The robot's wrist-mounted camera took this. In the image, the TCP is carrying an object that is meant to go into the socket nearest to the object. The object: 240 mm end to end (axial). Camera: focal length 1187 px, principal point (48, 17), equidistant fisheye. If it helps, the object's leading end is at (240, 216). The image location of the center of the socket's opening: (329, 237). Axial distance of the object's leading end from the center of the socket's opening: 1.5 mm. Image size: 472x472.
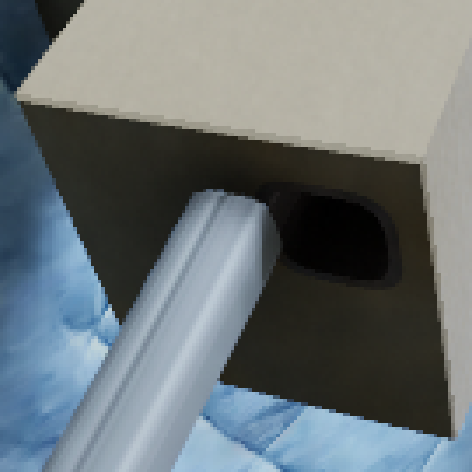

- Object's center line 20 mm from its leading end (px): (130, 428)
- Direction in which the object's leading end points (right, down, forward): [0.47, -0.67, 0.57]
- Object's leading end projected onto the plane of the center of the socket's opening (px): (247, 202)

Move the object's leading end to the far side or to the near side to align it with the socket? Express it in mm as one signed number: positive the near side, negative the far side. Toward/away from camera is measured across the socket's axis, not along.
+0.9

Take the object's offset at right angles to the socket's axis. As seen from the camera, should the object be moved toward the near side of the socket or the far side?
near
